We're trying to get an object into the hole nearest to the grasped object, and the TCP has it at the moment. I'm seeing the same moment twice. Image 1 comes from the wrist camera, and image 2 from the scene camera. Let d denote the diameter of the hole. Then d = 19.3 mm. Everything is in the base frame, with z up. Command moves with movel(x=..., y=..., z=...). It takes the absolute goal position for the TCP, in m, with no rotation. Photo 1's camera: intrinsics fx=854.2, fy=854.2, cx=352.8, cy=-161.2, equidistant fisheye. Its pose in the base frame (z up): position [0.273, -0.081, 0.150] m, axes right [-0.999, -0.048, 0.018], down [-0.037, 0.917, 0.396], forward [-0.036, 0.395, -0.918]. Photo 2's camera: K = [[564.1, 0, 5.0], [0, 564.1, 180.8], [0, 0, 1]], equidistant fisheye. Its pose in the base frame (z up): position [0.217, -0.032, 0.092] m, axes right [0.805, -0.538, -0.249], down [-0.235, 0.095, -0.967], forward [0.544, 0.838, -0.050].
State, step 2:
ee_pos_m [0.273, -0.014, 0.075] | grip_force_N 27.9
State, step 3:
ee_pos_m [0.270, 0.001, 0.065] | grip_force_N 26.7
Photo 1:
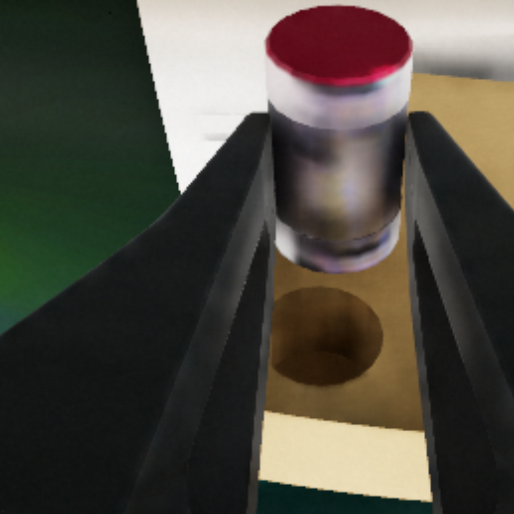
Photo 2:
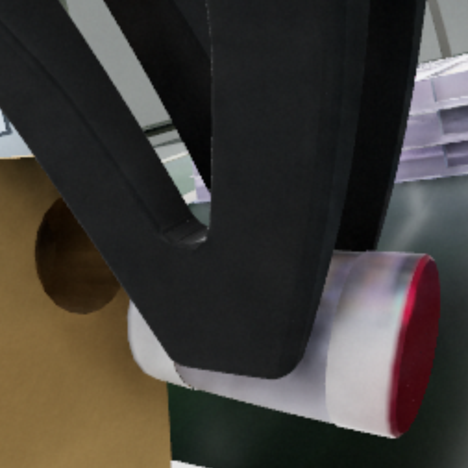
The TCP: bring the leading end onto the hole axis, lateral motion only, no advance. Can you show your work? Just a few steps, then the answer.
Now at [0.270, 0.001, 0.065]
Move by [0.002, 0.000, 0.008]
x: 0.270 + 0.002 = 0.272
y: 0.001 + 0.000 = 0.001
z: 0.065 + 0.008 = 0.073
=> movel(x=0.272, y=0.001, z=0.073)
